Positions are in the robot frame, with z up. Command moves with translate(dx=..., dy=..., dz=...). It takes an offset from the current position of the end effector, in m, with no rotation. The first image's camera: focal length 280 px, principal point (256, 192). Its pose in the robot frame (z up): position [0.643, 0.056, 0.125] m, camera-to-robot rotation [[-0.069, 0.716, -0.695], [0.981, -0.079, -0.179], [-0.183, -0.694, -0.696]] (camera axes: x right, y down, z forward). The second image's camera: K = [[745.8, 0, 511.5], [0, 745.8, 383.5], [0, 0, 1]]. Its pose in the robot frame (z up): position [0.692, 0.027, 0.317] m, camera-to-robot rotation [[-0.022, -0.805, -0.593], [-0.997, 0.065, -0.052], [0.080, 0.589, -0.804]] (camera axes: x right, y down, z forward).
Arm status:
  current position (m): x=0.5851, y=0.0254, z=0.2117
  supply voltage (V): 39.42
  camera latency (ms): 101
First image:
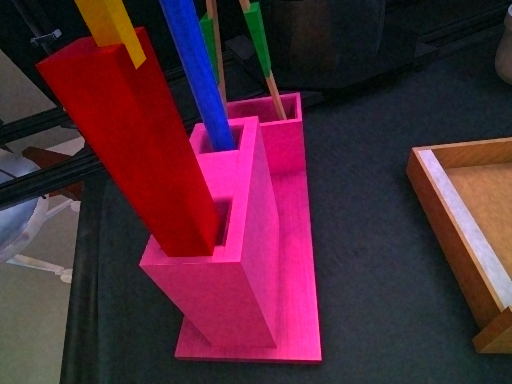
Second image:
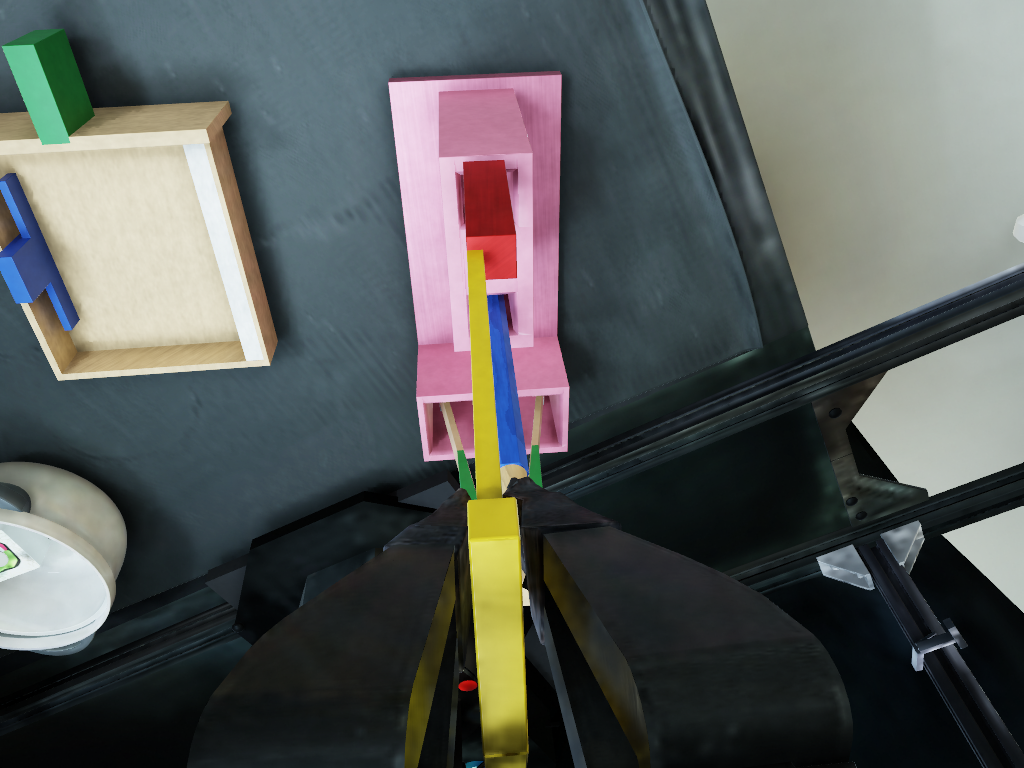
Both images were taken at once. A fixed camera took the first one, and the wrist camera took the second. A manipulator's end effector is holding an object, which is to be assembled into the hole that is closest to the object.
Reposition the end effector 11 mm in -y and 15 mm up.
translate(dx=0.0000, dy=-0.0110, dz=0.0150)
